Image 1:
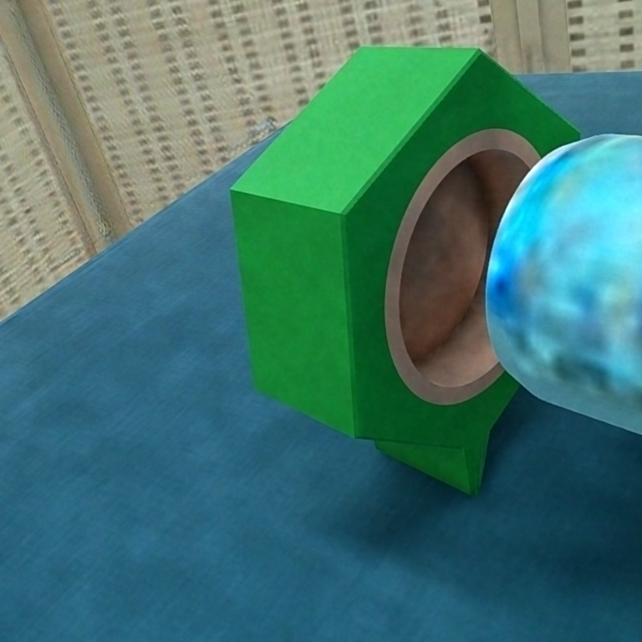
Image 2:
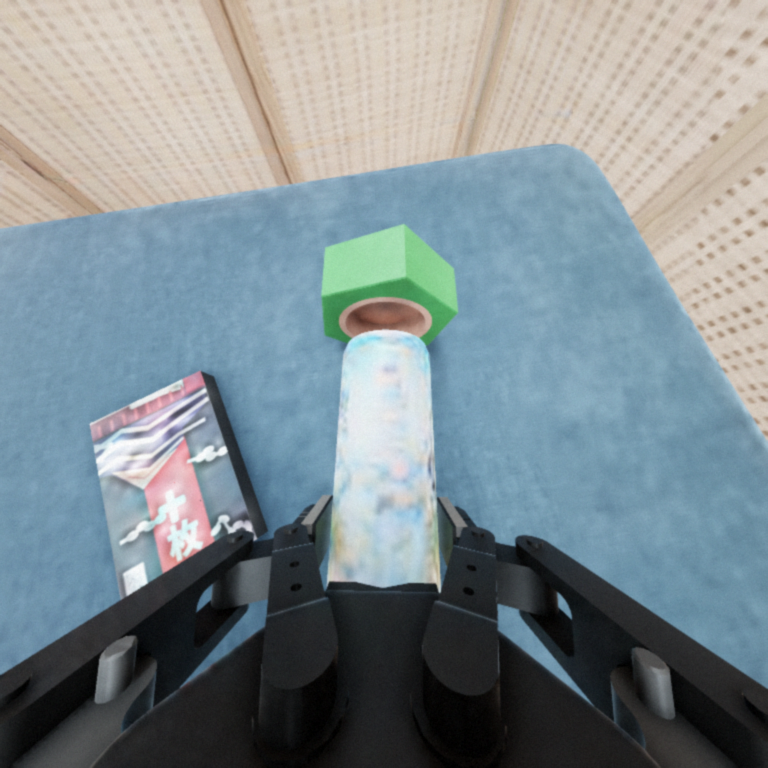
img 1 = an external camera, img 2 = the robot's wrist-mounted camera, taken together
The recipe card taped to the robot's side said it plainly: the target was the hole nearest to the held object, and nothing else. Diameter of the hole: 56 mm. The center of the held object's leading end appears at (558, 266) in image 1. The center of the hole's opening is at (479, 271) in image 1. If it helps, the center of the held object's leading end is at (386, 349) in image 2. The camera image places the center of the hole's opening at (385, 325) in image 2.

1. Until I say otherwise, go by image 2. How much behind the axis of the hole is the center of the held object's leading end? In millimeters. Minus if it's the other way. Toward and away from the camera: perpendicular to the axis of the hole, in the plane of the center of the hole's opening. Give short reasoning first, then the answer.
Image 2: leading end at (386, 349), hole at (385, 325)
Image 1: leading end at (558, 266), hole at (479, 271)
Let g be the gap along the axis, d the offset away from image 2's camera, and s the offset to the right in image 2
s ≈ 0.6 mm
In image 2 it looks 15.0 mm out along the axis: 0.87 g + 0.49 d = 15.0
In image 1 it looks -5.1 mm across the axis (down is positive): 0.79 d - 0.61 s = -5.1
Solving: g = 20.6 mm, d = -6.0 mm
Answer: -6.0
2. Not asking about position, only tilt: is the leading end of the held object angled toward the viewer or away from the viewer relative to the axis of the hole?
Away
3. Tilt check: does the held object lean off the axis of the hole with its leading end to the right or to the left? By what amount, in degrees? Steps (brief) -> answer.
Leading end at (386, 349)
50 mm back along its center line: (385, 425)
If it were straight, that would be at (386, 425)
The difference has a component of 1.3 px to the left
At about 1.67 px/mm, that's 1.3 / 1.67 = 0.8 mm
Its back end leans asin(0.8 / 50) = 1° that way, so its leading end points to the right
Answer: 1° right
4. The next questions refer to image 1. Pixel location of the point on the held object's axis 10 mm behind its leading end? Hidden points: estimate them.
(601, 275)
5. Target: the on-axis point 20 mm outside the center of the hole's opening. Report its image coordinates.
(555, 291)
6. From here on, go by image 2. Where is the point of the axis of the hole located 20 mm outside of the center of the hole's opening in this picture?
(385, 351)
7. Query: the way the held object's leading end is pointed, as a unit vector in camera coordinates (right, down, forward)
[0.01, -0.96, 0.30]
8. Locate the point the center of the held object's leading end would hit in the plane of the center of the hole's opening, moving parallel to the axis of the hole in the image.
(386, 321)
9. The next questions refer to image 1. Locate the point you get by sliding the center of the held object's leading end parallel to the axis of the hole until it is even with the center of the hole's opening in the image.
(477, 248)
